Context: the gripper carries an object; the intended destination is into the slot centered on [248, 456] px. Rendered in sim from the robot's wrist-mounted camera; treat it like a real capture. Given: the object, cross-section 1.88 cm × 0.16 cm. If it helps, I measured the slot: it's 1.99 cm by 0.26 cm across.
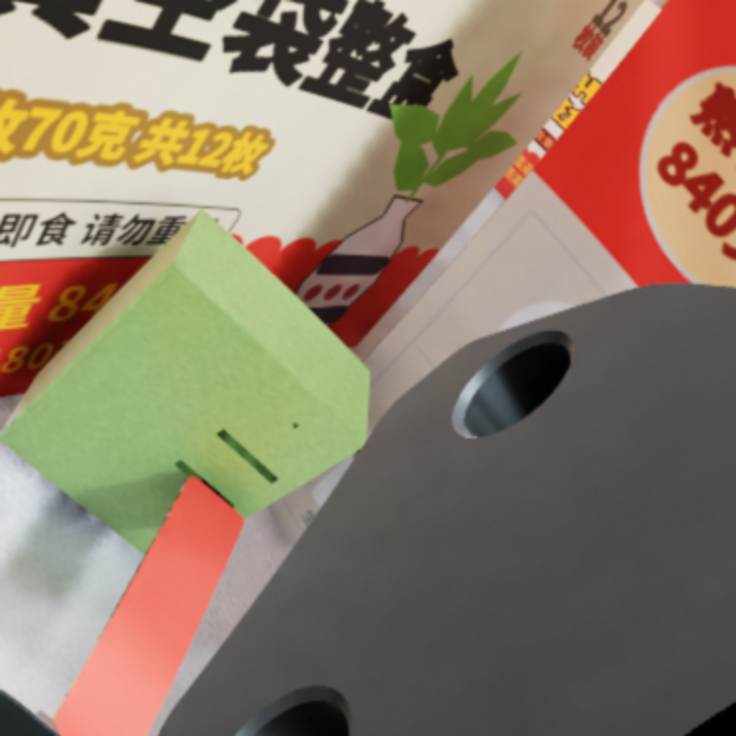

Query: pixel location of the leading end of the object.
(217, 497)
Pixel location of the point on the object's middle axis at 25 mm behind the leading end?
(184, 565)
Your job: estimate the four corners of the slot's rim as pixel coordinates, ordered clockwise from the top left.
(216, 434), (223, 428), (278, 479), (271, 483)
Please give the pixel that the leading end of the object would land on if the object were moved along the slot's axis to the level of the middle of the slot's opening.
(220, 487)
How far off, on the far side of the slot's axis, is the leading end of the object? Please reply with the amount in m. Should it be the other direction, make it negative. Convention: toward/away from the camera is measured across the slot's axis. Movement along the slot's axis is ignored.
0.0128
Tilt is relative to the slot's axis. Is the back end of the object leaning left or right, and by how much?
Left, 6°
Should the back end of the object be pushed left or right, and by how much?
Right, 6°
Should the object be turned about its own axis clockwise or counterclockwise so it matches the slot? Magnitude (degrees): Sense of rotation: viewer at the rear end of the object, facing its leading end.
6 deg clockwise
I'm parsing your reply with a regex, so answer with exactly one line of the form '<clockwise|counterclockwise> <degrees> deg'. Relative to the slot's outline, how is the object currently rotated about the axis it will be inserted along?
counterclockwise 6 deg
